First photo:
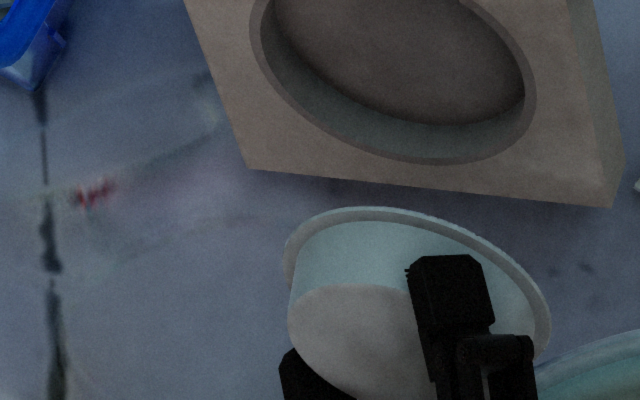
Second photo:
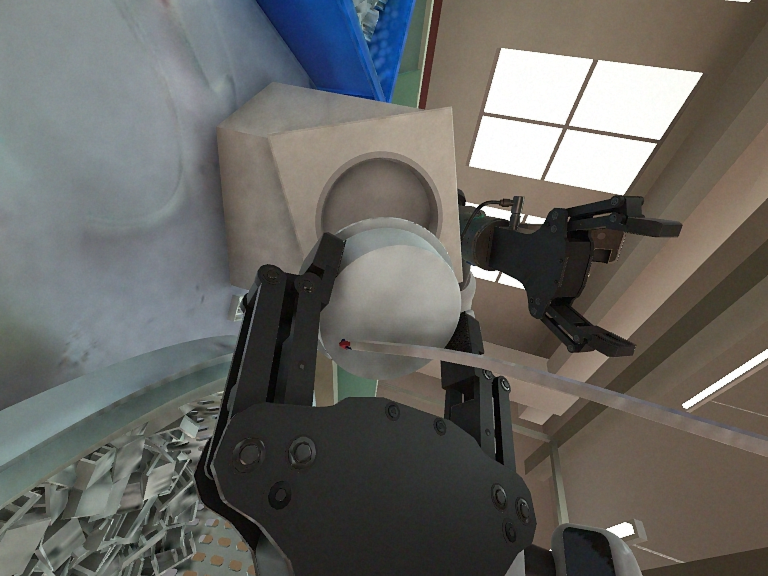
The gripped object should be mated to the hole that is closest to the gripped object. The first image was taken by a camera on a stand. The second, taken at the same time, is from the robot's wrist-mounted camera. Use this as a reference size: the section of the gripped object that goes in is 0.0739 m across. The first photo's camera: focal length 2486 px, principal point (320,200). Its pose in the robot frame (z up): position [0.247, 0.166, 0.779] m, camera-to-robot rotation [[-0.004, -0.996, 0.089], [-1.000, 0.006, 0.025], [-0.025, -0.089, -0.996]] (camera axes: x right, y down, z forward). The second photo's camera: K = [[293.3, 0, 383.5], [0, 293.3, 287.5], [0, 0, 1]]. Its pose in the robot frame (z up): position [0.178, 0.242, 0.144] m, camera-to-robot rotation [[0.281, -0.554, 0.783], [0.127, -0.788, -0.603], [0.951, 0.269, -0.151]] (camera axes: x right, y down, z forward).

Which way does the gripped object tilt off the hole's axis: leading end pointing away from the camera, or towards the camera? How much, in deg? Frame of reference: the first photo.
0 degrees
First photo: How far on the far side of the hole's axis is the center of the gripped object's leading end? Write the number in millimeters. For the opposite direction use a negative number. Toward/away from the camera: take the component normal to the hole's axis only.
+11.2
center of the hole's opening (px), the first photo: (391,66)
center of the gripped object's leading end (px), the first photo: (416,291)
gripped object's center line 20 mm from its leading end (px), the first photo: (395,352)
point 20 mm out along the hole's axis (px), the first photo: (368,121)
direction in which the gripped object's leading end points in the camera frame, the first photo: [0.30, -0.77, 0.56]
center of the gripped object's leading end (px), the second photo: (381,298)
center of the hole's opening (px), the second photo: (382,224)
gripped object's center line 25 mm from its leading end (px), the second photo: (399,323)
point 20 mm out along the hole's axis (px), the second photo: (393,229)
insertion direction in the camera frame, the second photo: [-0.29, -0.34, 0.89]
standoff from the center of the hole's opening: 58.1 mm
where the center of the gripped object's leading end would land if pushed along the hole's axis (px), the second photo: (355,264)
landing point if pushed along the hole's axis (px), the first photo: (478,127)
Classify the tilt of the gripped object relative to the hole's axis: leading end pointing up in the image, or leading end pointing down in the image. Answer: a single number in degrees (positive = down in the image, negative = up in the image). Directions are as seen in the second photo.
-1
